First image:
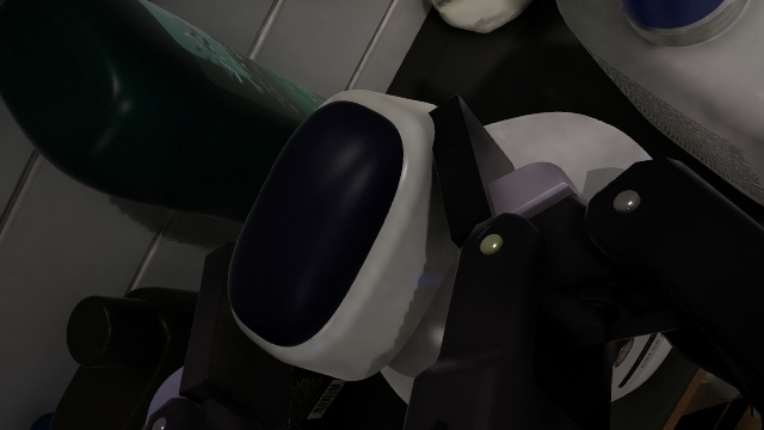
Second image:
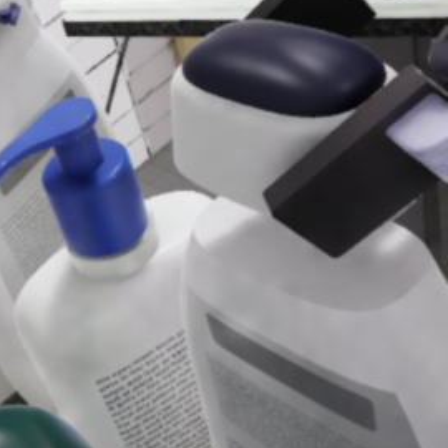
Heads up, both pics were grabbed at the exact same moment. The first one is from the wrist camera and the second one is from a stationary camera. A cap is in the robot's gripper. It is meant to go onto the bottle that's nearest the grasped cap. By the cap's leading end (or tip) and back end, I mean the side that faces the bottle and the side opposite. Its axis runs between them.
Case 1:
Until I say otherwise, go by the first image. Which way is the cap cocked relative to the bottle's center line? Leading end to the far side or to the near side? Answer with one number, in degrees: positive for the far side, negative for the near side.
2
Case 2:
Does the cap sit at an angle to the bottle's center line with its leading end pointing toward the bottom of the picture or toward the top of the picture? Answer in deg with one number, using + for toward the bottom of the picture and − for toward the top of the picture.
-1
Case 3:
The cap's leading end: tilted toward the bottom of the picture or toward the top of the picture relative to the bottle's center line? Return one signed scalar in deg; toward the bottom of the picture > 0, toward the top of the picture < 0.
-1
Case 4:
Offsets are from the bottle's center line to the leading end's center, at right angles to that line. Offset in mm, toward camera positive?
-1.7 mm
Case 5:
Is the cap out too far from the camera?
Yes
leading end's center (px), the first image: [381, 240]
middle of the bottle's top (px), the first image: [443, 252]
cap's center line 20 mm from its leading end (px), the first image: [332, 228]
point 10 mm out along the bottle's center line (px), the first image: [425, 247]
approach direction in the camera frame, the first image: [0.49, 0.17, 0.86]
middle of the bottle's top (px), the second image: [302, 240]
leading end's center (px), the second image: [289, 166]
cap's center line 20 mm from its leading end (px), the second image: [280, 95]
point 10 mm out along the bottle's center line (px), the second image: [297, 211]
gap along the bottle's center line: 26.4 mm
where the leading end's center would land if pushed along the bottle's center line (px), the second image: [304, 246]
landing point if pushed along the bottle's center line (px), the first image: [436, 255]
